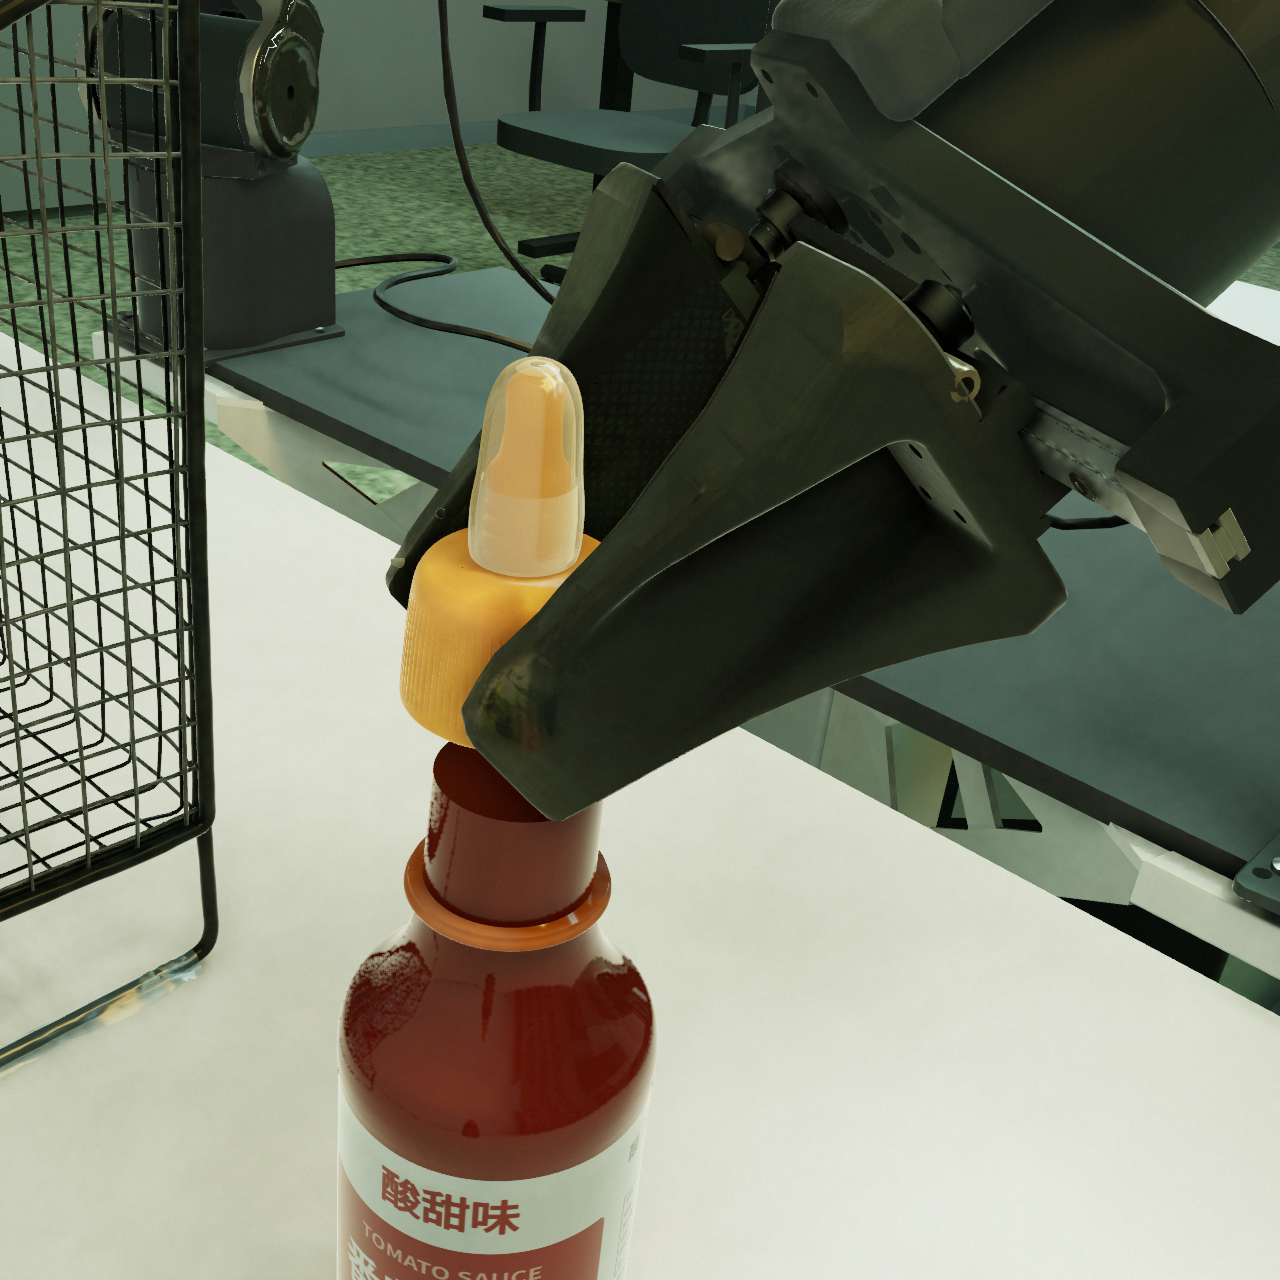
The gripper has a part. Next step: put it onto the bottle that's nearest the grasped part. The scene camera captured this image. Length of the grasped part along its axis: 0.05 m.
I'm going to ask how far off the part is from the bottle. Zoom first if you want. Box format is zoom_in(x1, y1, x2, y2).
zoom_in(0, 280, 760, 1040)
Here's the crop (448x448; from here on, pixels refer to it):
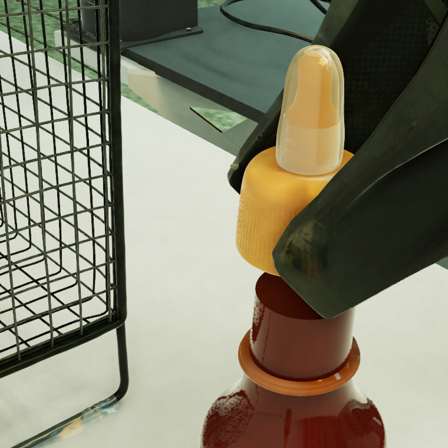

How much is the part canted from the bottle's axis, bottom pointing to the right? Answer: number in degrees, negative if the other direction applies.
0

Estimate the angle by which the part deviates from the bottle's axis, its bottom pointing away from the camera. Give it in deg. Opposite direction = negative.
0

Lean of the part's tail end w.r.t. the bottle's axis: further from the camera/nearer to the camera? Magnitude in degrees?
0 degrees

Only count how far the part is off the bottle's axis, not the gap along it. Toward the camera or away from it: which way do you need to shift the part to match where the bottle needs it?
Toward

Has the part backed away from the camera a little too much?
Yes
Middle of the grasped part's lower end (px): [302, 244]
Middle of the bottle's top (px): [306, 288]
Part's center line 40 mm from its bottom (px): [314, 90]
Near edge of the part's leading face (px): [299, 281]
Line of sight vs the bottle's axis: 56 degrees
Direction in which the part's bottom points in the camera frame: [-0.11, 0.88, 0.47]
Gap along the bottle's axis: 6.9 mm
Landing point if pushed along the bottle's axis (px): [300, 268]
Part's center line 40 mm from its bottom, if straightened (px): [312, 90]
